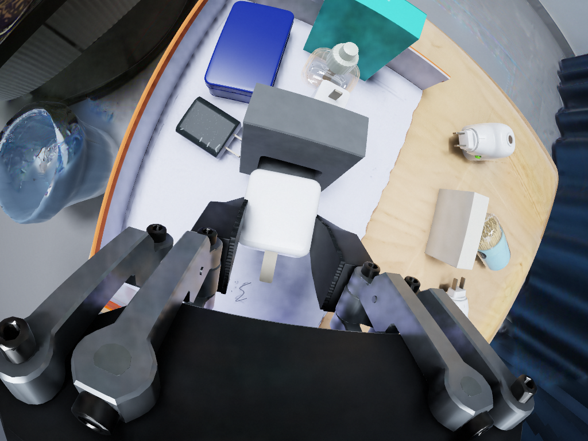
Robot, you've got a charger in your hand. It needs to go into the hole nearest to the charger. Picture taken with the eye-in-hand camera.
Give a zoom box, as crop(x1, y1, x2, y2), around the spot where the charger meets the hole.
crop(180, 130, 400, 350)
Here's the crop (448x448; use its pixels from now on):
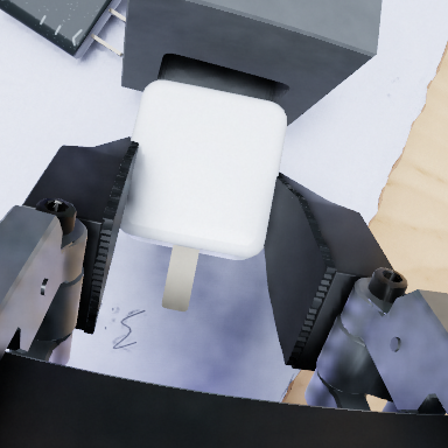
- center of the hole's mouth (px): (220, 83)
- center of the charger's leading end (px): (216, 101)
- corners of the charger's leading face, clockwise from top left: (153, 73), (285, 100), (271, 125), (157, 102)
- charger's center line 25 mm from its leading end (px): (196, 197)
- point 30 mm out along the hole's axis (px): (199, 181)
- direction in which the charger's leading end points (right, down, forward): [0.19, -0.97, 0.18]
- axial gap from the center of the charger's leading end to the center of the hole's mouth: 12.5 mm
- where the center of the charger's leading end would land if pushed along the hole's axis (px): (226, 57)
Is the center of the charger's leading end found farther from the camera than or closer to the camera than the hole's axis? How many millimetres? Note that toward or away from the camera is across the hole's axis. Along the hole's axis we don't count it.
18.7 mm closer
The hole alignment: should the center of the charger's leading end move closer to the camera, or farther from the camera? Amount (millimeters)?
18.7 mm farther
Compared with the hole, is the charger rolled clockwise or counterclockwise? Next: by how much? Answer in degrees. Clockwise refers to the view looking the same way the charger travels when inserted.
8° counterclockwise
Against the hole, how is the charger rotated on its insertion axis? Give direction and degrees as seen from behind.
Anticlockwise 8°
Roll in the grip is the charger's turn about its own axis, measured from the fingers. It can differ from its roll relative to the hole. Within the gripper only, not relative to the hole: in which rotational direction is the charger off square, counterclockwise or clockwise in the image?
Counterclockwise
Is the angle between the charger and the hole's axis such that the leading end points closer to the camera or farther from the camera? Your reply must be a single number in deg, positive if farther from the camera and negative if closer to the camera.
-1
